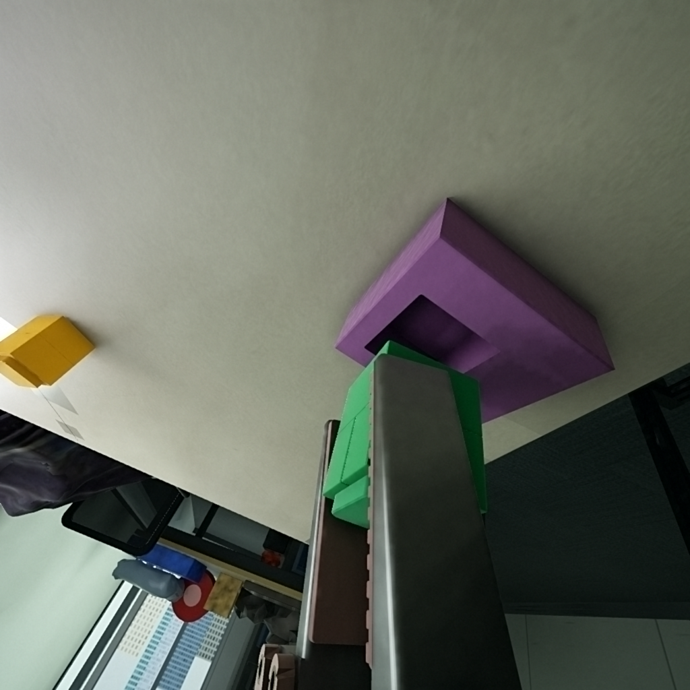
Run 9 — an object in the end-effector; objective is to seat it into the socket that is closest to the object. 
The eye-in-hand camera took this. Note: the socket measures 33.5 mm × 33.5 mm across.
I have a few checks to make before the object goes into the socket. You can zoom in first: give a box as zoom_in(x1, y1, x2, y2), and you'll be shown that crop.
zoom_in(260, 150, 570, 460)
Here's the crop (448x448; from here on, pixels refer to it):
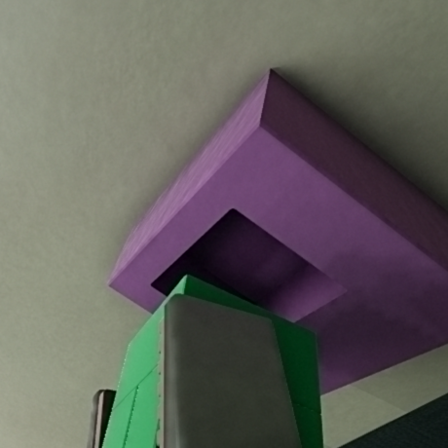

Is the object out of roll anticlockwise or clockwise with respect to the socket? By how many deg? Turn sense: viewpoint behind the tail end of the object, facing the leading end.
8° anticlockwise

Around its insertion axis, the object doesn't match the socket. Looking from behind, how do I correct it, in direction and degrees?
Clockwise by 8°

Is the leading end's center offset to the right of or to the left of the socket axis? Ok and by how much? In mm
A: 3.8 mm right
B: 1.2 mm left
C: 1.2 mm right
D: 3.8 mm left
D

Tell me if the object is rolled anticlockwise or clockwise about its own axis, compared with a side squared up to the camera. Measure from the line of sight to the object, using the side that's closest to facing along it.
clockwise

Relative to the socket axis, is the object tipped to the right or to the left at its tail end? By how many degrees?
4° right

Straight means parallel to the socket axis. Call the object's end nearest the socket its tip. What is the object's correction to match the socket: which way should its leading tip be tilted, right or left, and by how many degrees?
Right, 4 degrees

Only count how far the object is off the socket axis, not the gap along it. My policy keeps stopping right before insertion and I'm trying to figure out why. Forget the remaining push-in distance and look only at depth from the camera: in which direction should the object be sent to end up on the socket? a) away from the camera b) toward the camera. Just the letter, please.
b

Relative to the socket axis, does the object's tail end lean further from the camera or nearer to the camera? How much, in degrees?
3° further

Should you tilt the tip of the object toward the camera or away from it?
away
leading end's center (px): (214, 339)
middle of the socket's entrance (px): (241, 287)
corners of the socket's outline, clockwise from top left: (149, 285), (232, 207), (348, 290), (247, 349)
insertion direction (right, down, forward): [0.29, -0.68, 0.67]
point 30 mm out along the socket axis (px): (223, 390)
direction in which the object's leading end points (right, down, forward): [0.22, -0.72, 0.65]
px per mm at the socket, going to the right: 4.2
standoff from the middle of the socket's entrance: 13.4 mm
